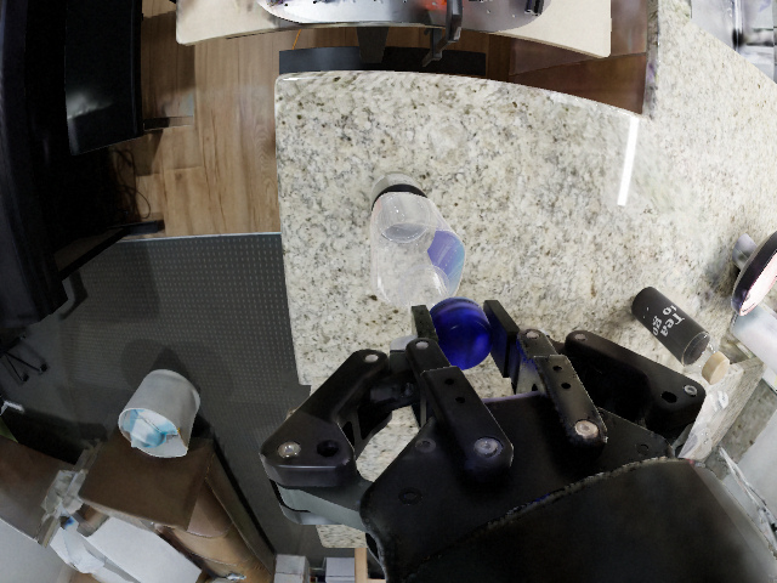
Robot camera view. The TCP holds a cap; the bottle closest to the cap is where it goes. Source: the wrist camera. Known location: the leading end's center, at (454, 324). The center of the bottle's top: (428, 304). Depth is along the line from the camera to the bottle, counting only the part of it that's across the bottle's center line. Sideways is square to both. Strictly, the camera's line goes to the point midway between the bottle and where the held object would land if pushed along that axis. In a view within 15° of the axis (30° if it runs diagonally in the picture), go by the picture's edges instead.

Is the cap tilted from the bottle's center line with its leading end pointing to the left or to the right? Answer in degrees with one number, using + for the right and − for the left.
0
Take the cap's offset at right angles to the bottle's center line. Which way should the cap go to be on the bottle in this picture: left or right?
left
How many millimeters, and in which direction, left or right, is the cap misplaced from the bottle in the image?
9 mm, right
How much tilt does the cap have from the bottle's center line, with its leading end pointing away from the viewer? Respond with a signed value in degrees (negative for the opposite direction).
0
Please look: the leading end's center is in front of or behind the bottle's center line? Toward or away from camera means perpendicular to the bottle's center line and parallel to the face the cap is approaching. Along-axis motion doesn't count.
In front
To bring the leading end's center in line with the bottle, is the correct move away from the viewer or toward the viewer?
Away
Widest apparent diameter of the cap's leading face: 63 px
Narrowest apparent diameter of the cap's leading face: 52 px
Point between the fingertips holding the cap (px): (453, 320)
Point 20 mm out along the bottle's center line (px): (434, 323)
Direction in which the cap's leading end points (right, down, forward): [-0.05, -0.46, 0.89]
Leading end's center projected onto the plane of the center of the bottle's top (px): (441, 291)
